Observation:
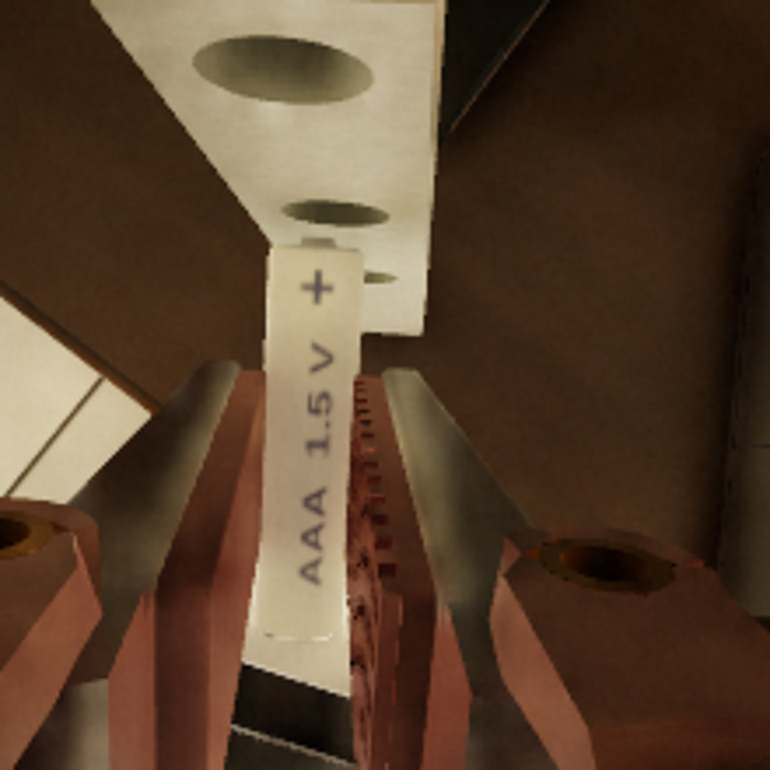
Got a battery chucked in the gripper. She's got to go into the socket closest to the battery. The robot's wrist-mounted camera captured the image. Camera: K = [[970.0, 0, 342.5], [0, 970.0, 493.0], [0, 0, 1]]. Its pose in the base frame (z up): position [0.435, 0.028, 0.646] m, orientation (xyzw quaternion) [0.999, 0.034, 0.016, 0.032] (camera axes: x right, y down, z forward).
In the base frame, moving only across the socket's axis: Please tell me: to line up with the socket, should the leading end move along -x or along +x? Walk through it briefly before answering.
Move right ≈ 1.7 mm, along [1.00, 0.00, 0.00]
Move to the far side ≈ 1.5 mm, along [0.00, 0.00, -1.00]
x: 1.7 × 1.0 + 1.5 × 0.0 = 1.7 mm
Final answer: +x

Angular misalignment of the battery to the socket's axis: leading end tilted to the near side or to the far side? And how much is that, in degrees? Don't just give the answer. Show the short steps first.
If it were straight, the battery would be seen about 79° from end-on
It's seen about 87° from end-on
Its rear end leans 87 - 79 = 8° to the far side, so its leading end points to the near side
Final answer: Near side, 8 degrees

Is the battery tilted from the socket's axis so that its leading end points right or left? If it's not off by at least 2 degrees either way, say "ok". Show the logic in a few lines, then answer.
Leading end at (318, 237)
30 mm back along its center line: (304, 509)
If it were straight, that would be at (299, 515)
The difference has a component of 4.0 px right
At about 8.97 px/mm, that's 4.0 / 8.97 = 0.4 mm
Its rear end leans asin(0.4 / 30) = 1° that way, so its leading end points left
Final answer: ok

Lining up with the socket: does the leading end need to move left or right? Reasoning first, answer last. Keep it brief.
Leading end at (318, 237), socket at (335, 214)
Gap along the axis ≈ 2.9 mm
Pushed straight in, it lands at (320, 209)
Its miss has a component of 15.4 px left
Scale that way ≈ 9.26 px/mm
Offset = 15.4 / 9.26 = 1.7 mm
Final answer: Right

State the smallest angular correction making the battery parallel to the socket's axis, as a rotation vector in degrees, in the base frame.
[-8, 0, -1]

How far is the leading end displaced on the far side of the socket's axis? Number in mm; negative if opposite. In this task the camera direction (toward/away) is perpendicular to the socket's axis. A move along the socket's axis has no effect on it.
-1.5

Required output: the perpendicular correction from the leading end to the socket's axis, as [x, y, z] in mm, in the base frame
[1.7, 0.0, -1.5]
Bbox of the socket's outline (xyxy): [279, 200, 390, 226]
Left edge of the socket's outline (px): (279, 210)
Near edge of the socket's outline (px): (336, 201)
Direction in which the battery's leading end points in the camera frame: [0.06, -0.98, -0.20]
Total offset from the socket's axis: 2.3 mm
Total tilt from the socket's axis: 8 degrees
